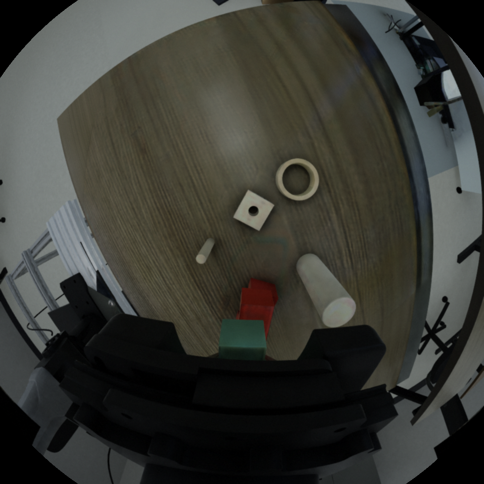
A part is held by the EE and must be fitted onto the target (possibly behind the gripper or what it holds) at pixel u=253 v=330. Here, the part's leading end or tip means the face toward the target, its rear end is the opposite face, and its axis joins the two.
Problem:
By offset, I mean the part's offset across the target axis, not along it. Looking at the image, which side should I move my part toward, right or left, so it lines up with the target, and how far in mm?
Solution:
Right, 10.3 mm

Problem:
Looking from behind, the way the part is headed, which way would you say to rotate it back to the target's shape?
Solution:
Clockwise.

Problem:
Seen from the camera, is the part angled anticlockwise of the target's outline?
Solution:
Yes

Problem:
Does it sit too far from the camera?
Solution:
No.
